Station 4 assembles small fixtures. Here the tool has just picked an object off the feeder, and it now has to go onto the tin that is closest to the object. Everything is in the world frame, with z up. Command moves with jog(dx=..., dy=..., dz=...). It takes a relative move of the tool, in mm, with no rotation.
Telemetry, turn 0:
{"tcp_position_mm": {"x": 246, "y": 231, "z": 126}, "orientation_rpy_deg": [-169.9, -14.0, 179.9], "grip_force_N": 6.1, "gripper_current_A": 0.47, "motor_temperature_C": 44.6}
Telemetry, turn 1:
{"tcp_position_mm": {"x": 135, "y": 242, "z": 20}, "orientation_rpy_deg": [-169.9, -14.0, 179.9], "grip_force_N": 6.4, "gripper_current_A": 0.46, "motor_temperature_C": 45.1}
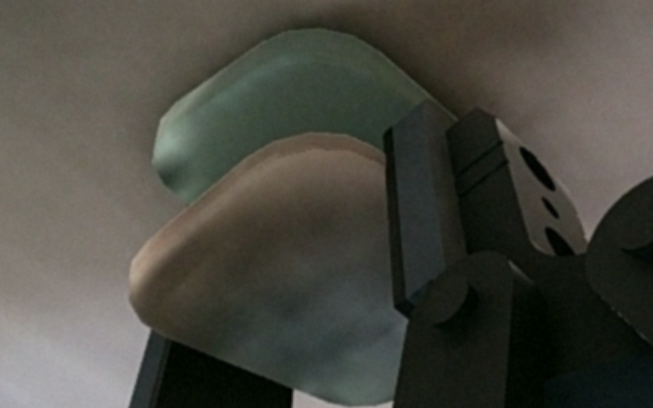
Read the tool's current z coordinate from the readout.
20 mm
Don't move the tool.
jog(dx=0, dy=0, dz=0)
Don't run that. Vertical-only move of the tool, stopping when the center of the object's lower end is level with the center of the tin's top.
jog(dx=0, dy=0, dz=-13)
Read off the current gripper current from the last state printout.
0.46 A
